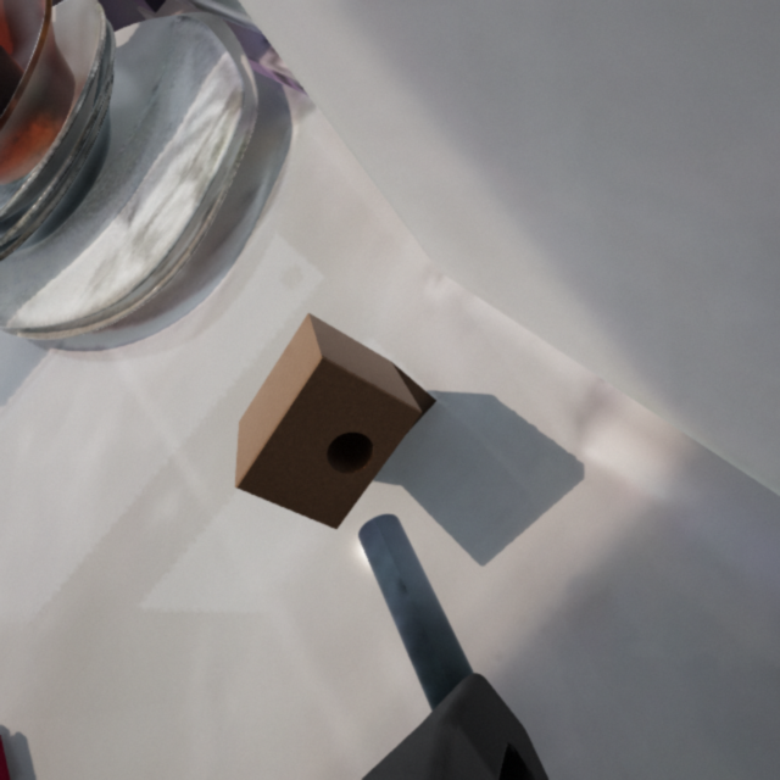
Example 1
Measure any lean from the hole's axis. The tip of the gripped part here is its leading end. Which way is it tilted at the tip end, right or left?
left
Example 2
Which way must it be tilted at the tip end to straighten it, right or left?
right
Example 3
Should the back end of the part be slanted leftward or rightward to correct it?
It should be slanted leftward.
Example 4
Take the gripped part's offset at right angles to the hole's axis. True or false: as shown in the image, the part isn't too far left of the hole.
True
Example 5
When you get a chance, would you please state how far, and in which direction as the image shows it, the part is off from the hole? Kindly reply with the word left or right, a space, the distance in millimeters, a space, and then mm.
right 1.0 mm
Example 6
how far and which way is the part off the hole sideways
1.0 mm right
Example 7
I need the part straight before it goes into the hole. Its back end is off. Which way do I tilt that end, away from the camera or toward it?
Toward the camera.
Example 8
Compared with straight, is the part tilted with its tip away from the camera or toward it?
It's tilted with its tip toward the camera.
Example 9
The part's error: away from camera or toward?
Away from the camera.
